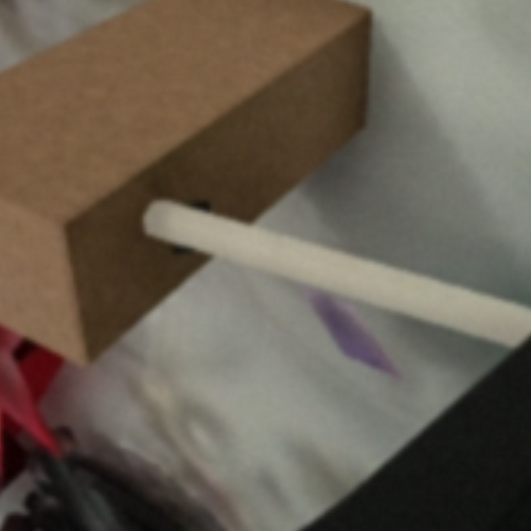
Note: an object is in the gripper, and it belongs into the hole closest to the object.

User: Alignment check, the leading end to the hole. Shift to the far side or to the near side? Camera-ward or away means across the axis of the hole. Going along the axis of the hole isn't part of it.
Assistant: far side
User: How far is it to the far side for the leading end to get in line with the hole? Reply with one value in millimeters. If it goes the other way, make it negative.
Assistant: 9.2
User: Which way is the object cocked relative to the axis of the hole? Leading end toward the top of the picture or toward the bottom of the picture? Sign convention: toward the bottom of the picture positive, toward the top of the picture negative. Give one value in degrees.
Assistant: 6
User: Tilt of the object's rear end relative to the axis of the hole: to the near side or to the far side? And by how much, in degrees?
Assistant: 2 deg to the far side
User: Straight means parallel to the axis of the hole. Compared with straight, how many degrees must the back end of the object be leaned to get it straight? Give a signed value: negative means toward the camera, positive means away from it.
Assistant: -2°
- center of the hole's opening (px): [191, 227]
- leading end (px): [152, 216]
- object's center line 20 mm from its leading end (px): [317, 265]
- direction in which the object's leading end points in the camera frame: [-0.94, -0.24, 0.25]
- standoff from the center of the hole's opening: 0.6 mm
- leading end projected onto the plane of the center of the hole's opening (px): [148, 214]
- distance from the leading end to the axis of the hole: 9.2 mm
